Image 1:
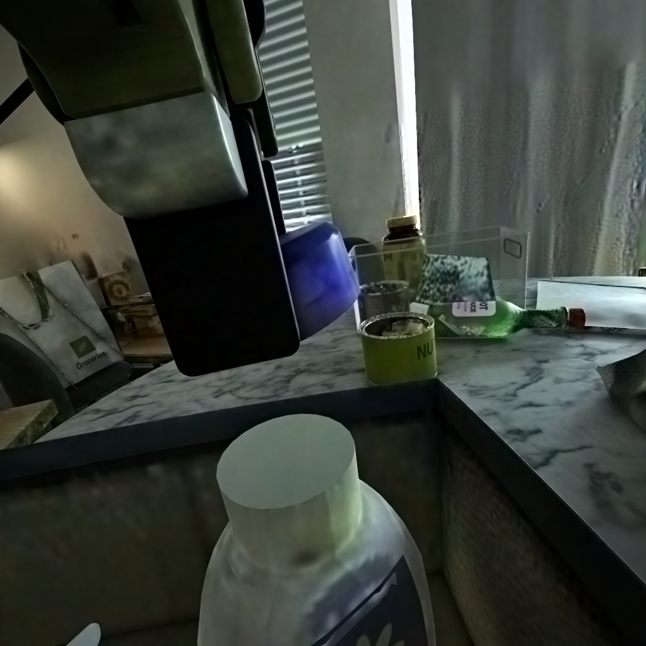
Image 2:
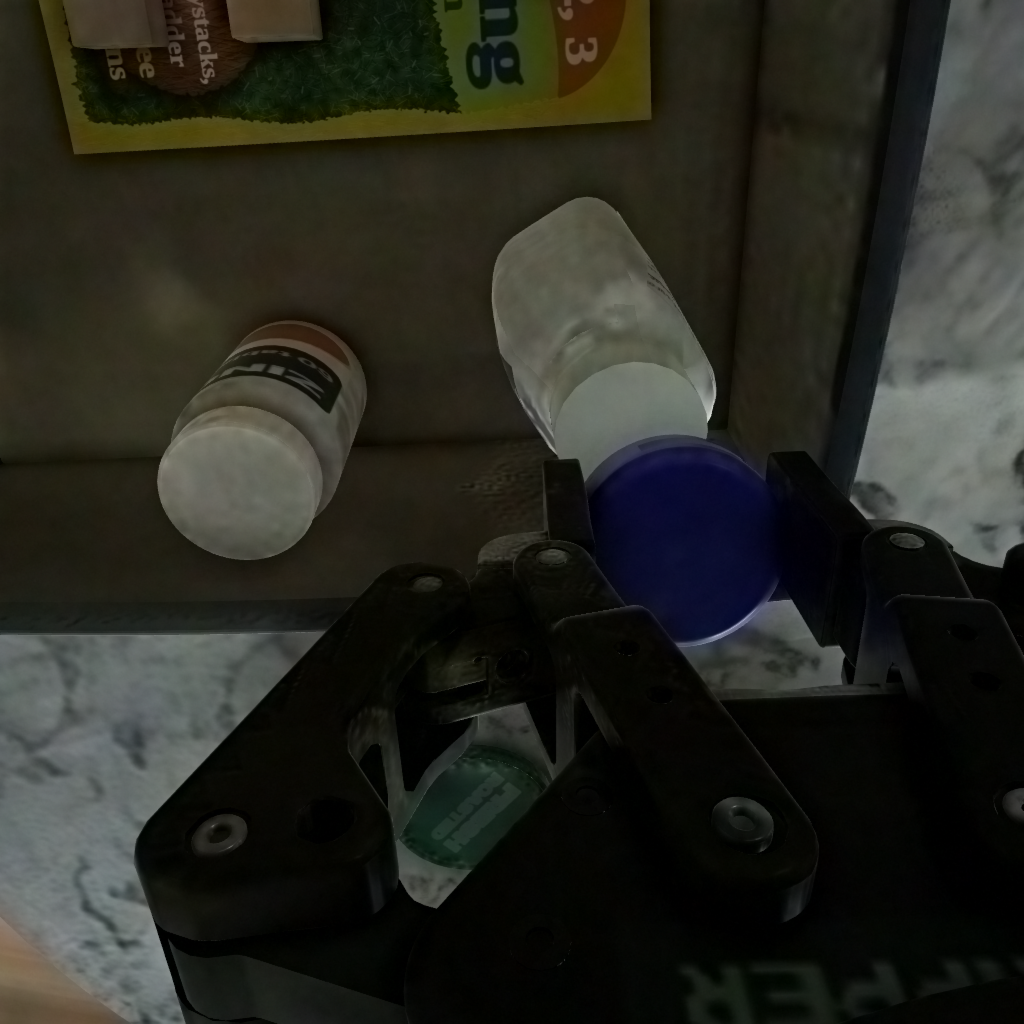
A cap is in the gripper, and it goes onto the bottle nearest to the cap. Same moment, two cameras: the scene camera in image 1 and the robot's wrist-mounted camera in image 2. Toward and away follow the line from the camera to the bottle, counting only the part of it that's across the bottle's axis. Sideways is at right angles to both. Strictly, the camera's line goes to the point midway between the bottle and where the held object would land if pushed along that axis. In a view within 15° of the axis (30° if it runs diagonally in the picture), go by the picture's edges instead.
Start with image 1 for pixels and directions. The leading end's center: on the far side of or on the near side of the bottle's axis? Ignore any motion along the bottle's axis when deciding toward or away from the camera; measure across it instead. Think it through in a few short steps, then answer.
Image 1: leading end at (283,320), bottle at (286,452)
Image 2: leading end at (667,527), bottle at (631,434)
Let g be the gap along the axis, d the offset away from image 1's camera, and s the offset to the right in image 1
s ≈ 6.1 mm
In image 1 it looks 29.1 mm out along the axis: 0.81 g + 0.58 d - 0.02 s = 29.1
In image 2 it looks 0.5 mm across the axis (right is positive): 0.97 d - 0.22 s = 0.5
Solving: g = 34.7 mm, d = 1.9 mm
Answer: Far side

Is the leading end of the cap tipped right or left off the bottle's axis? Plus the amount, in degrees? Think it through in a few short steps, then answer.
Leading end at (283,320)
10 mm back along its center line: (265,282)
If it were straight, that would be at (275,279)
The difference has a component of 10.4 px left
At about 4.37 px/mm, that's 10.4 / 4.37 = 2.4 mm
Its rear end leans asin(2.4 / 10) = 14° that way, so its leading end points right
Answer: Right, 14°
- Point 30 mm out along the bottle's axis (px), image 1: (262,346)
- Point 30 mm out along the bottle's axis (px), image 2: (652,492)
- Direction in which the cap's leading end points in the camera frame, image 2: [0.00, -0.26, 0.97]
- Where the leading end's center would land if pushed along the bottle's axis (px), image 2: (641,456)
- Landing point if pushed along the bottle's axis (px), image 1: (307,442)
